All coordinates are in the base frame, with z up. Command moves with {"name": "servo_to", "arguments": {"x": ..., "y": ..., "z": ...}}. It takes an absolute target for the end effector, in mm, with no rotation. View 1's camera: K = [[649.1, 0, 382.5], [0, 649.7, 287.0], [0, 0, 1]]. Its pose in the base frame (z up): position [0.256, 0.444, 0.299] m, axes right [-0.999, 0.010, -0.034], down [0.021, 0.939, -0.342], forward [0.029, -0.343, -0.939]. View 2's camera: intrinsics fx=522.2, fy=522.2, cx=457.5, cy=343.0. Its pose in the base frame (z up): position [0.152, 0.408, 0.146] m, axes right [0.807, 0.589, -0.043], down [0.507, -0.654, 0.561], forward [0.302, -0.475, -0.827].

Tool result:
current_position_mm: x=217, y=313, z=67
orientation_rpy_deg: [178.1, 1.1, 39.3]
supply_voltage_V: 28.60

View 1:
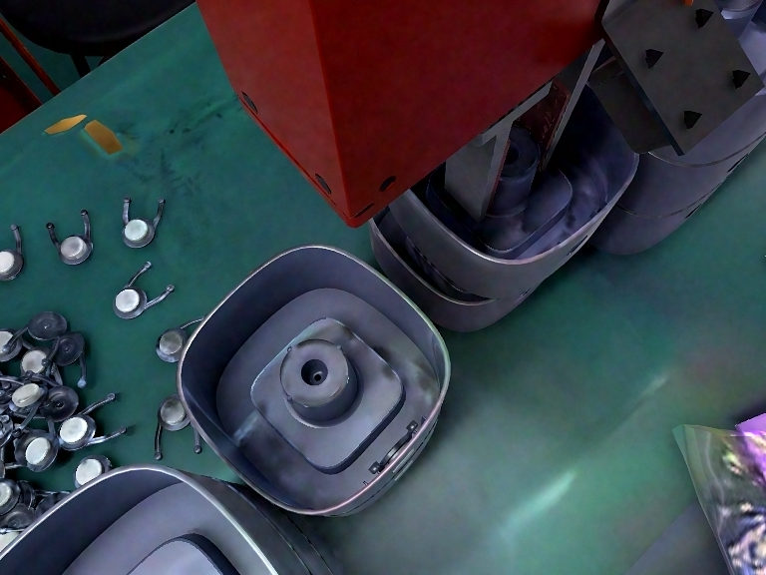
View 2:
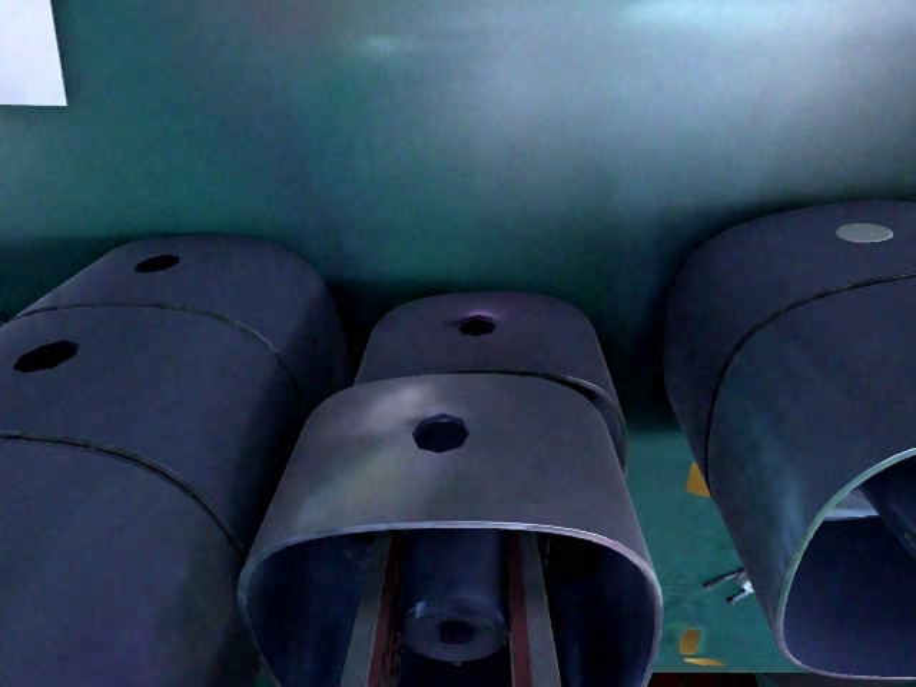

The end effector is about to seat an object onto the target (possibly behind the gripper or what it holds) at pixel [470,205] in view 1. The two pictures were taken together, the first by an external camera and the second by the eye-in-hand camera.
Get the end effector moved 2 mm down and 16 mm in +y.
{"name": "servo_to", "arguments": {"x": 217, "y": 329, "z": 65}}
